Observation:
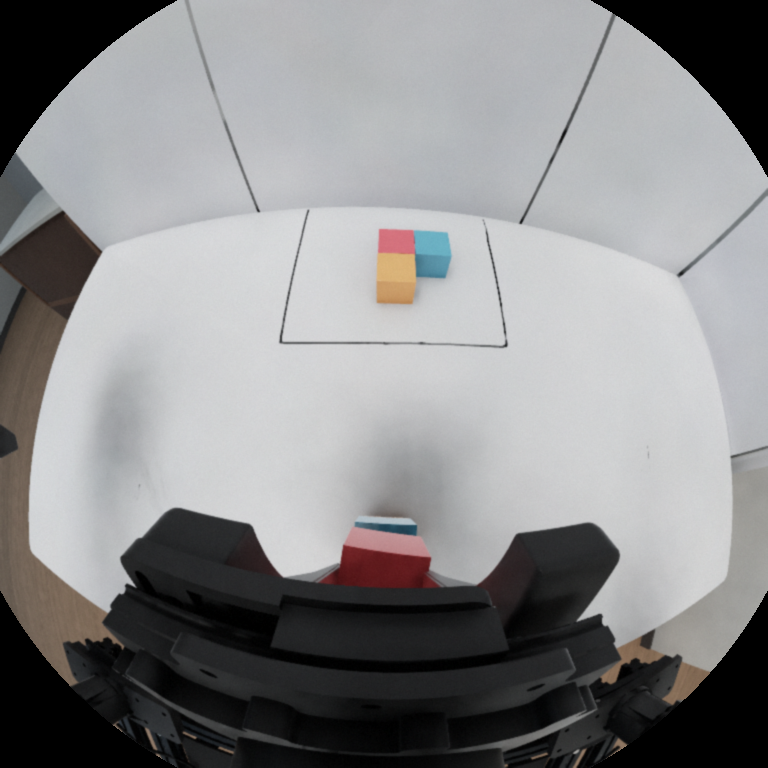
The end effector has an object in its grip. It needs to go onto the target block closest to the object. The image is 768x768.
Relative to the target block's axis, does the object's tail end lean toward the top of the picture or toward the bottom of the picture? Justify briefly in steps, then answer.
Leading end at x=381, y=563
30 mm back along its center line: x=380, y=583
If it were straight, that would be at x=381, y=578
The difference has a component of 4.8 px toward the bottom of the picture
At about 1.84 px/mm, that's 4.8 / 1.84 = 2.6 mm
Its tail end leans asin(2.6 / 30) = 5° that way, so its leading end points toward the top of the picture
Answer: down
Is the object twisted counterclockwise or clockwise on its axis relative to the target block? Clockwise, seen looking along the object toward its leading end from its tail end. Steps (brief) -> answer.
Across its leading end, its midline runs from x=346, y=557 to x=415, y=567
Matched to the target block, that would run from x=346, y=560 to x=415, y=564
So it's rolled about 6° clockwise
Answer: clockwise
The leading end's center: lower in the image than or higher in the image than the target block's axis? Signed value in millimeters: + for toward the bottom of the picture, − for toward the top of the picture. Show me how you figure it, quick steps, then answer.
Leading end at x=381, y=563, target block at x=384, y=553
Gap along the axis ≈ 18.5 mm
Pushed straight on, it lands at x=380, y=556
Its miss has a component of 2.9 px toward the bottom of the picture
Scale that way ≈ 1.46 px/mm
Offset = 2.9 / 1.46 = 2.0 mm
Answer: 2.0
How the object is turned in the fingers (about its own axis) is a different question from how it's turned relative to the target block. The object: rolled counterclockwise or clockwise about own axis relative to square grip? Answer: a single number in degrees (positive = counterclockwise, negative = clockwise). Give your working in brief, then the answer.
Across its leading end, its midline runs from x=346, y=557 to x=415, y=567
Square in the fingers, that would run from x=346, y=561 to x=415, y=563
So it's rolled about 7° clockwise
Answer: -7
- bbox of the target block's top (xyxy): [350, 521, 417, 582]
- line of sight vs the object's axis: 20°
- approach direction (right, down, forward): [-0.02, 0.33, 0.94]
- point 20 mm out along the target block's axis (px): x=384, y=560
